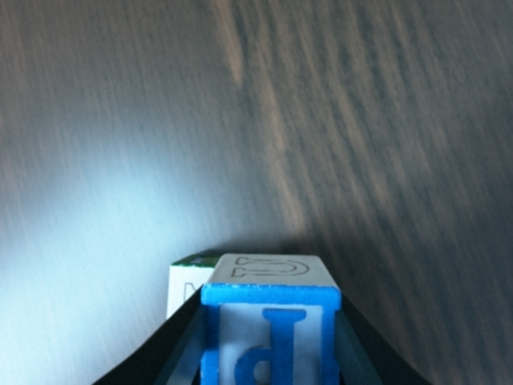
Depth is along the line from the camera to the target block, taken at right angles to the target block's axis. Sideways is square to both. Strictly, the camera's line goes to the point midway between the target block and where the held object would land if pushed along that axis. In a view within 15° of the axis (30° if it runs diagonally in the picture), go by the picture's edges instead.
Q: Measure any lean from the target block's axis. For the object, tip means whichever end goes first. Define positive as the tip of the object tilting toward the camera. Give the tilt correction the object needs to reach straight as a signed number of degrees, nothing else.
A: -6
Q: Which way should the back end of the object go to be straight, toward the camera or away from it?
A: Toward the camera, by 6°.
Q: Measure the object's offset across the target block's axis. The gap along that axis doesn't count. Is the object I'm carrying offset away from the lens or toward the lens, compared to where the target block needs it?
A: It's offset toward the lens.
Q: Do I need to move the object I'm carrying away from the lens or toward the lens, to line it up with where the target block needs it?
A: I need to move it away from the lens.
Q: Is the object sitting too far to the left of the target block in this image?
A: No
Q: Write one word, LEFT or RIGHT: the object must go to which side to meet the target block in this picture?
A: LEFT
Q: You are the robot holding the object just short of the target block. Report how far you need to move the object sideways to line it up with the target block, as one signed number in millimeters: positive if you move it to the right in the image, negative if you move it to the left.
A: -16.7 mm
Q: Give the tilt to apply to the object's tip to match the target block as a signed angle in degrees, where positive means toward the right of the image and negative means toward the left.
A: +2°
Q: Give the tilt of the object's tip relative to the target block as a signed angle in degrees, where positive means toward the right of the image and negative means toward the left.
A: -2°
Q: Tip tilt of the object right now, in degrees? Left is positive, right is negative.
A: +2°
